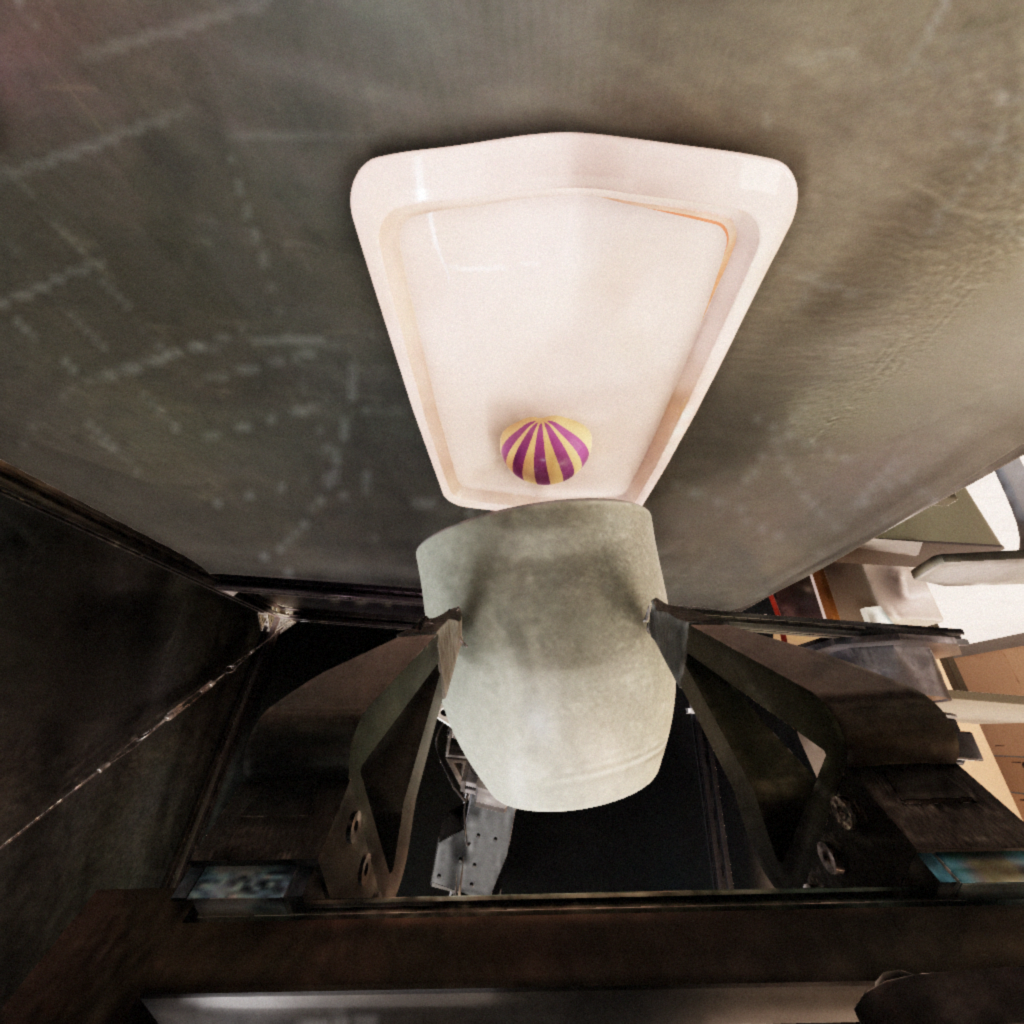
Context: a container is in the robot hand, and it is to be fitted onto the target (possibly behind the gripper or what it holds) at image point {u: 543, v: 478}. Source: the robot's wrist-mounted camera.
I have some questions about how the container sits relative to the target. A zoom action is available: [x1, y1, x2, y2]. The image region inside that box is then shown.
[330, 370, 680, 720]
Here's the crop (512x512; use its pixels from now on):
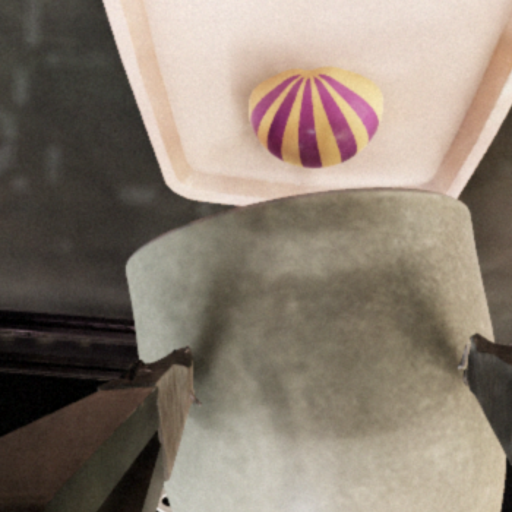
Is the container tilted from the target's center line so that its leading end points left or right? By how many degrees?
Left, 13°
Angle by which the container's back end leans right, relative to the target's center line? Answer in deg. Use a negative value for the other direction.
13
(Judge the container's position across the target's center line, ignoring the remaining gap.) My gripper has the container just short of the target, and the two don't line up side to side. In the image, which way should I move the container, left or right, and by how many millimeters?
Right, 4 mm
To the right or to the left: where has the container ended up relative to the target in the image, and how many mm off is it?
To the left, 4 mm
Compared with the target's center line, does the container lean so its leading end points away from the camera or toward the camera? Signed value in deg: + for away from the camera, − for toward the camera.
-12
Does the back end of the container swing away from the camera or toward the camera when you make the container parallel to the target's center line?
Toward
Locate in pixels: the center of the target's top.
[313, 158]
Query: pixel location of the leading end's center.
[298, 247]
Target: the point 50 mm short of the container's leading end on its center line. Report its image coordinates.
[321, 387]
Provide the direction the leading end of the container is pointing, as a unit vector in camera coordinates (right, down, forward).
[-0.14, -0.94, 0.32]
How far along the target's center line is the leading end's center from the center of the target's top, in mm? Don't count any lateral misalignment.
39 mm
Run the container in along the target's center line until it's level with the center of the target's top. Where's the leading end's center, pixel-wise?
[304, 162]
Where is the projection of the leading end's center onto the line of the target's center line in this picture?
[308, 245]
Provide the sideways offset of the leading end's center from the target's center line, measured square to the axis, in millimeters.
5 mm
